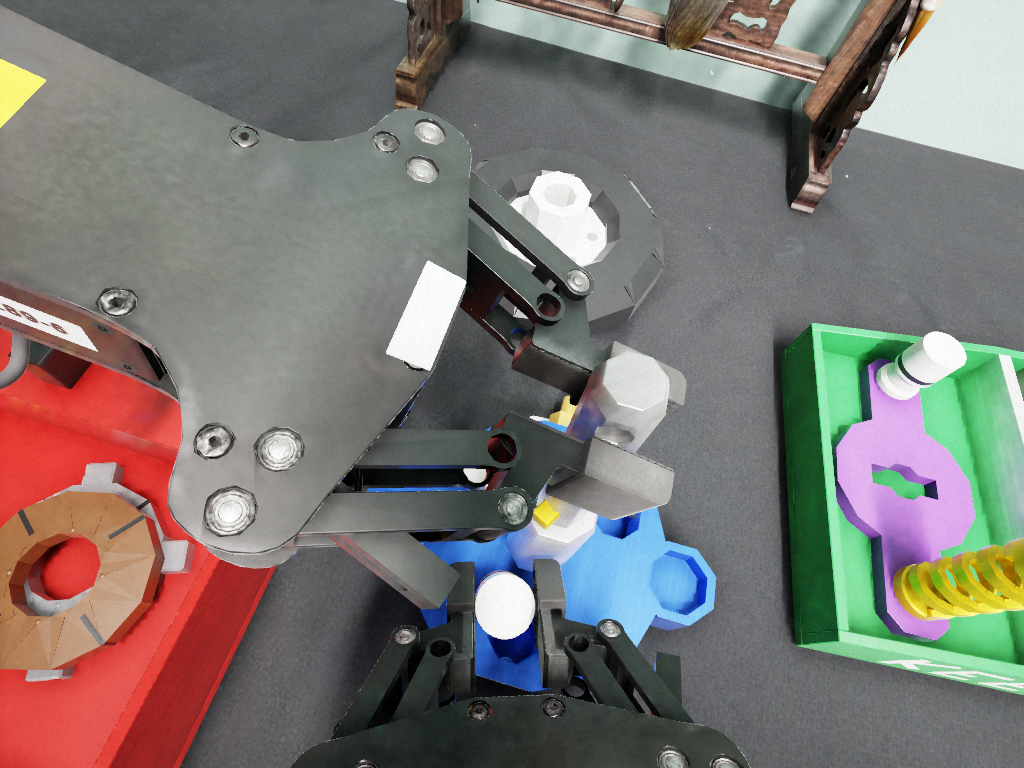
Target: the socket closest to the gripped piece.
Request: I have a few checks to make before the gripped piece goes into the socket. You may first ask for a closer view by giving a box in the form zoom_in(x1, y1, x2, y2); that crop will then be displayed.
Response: zoom_in(410, 520, 600, 710)
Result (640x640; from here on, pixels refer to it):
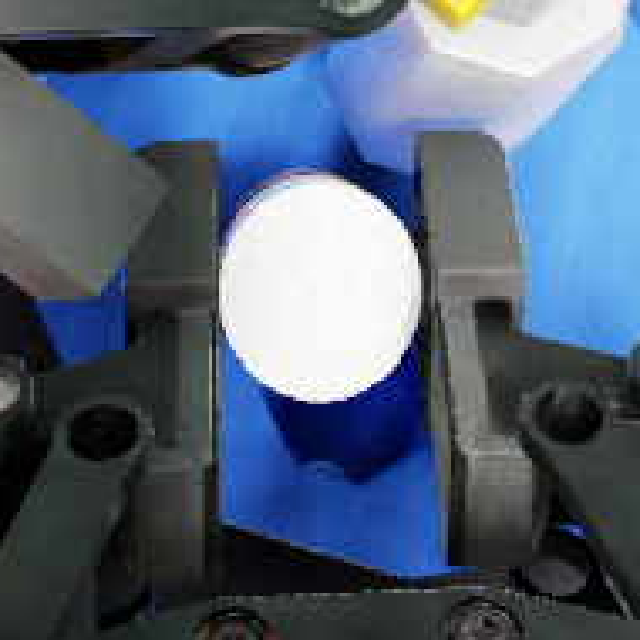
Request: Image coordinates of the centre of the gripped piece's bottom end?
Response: (305, 261)
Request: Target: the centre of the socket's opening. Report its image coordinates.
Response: (356, 379)
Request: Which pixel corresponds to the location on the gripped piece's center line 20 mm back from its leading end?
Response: (314, 278)
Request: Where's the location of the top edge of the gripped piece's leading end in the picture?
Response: (307, 169)
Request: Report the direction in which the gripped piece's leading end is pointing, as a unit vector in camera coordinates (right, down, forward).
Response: [-0.06, 0.29, 0.96]
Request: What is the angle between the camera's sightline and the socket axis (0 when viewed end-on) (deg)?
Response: 6.6
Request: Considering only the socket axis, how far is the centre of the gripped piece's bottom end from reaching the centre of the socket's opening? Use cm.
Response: Unclear when looking along the axis: roughly 0 to 1.7 cm. A side view would help.
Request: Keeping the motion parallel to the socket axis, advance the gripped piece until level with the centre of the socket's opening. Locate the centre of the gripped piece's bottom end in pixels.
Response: (302, 268)
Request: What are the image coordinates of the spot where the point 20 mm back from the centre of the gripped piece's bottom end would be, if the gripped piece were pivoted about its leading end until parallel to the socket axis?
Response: (321, 234)
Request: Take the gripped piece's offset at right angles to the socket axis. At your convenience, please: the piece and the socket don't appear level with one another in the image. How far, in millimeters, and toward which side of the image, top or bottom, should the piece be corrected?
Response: Toward the bottom, 11 mm
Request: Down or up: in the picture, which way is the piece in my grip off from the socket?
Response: up
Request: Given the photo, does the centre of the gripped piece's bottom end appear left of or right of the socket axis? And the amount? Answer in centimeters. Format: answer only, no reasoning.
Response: 0.6 cm left
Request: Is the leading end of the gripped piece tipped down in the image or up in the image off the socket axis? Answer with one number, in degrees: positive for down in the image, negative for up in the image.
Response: -11.1
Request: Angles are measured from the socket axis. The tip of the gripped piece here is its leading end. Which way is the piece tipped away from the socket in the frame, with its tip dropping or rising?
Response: rising
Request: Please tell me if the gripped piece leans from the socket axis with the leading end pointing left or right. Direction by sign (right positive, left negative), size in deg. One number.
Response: 1.5
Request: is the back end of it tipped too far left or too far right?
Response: left
